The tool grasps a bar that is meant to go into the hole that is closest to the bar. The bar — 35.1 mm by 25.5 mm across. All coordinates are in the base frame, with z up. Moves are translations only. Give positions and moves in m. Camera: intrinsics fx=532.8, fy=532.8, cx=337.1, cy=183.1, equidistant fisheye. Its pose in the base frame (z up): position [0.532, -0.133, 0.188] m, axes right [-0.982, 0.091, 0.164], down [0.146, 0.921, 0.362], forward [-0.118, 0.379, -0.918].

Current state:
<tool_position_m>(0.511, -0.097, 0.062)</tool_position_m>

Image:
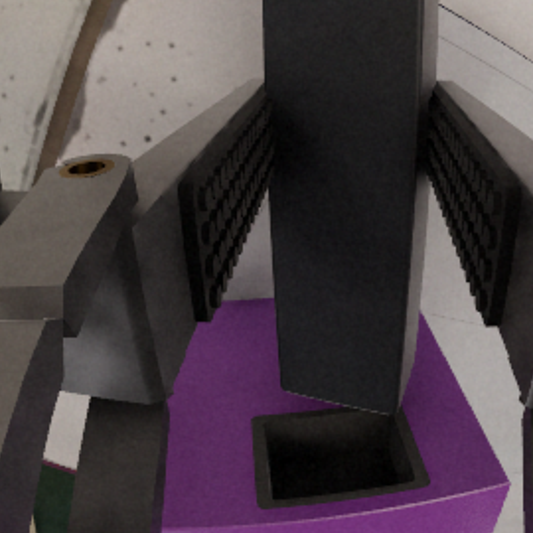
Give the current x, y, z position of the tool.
(0.511, -0.097, 0.062)

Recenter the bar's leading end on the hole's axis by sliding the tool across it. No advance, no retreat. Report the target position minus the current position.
(0.007, -0.001, 0.018)

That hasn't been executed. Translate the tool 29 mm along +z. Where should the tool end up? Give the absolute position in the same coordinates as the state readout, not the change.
(0.511, -0.097, 0.091)
